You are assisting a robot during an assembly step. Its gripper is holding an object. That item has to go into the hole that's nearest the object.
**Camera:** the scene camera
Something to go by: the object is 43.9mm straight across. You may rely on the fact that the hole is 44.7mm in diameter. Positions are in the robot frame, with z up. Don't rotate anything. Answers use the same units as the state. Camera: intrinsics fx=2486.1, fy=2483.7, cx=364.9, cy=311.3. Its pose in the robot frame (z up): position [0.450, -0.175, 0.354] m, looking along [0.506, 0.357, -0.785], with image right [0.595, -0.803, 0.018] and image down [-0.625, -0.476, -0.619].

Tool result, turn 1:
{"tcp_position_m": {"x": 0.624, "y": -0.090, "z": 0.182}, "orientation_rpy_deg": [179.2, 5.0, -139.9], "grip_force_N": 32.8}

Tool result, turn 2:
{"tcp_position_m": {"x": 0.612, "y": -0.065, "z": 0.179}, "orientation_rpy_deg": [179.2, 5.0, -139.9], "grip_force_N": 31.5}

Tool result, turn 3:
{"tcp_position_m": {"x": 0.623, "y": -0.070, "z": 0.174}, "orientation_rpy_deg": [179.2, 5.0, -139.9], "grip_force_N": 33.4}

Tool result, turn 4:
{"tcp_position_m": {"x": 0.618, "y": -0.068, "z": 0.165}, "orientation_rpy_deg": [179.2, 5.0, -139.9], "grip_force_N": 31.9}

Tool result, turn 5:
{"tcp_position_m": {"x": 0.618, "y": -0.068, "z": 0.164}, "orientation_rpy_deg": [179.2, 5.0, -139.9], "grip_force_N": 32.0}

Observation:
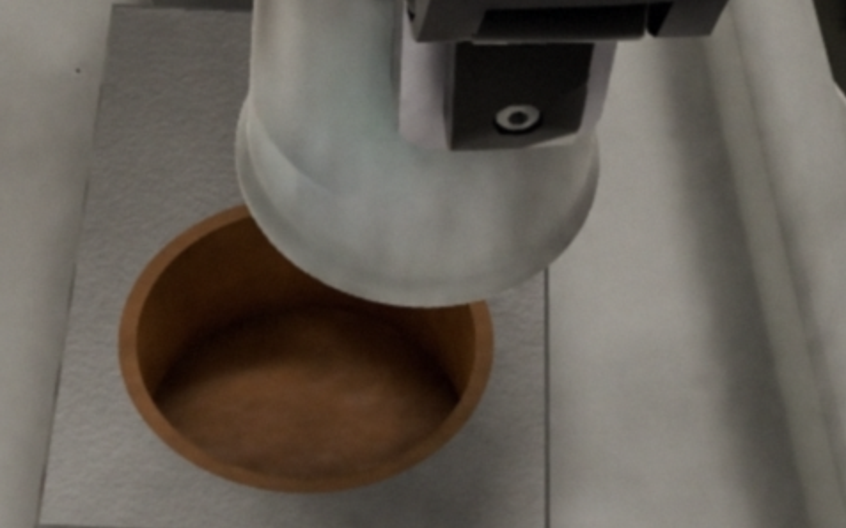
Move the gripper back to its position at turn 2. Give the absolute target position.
{"x": 0.612, "y": -0.065, "z": 0.179}
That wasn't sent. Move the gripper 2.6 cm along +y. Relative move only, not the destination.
{"x": 0.000, "y": 0.026, "z": 0.000}
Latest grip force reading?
32.0 N
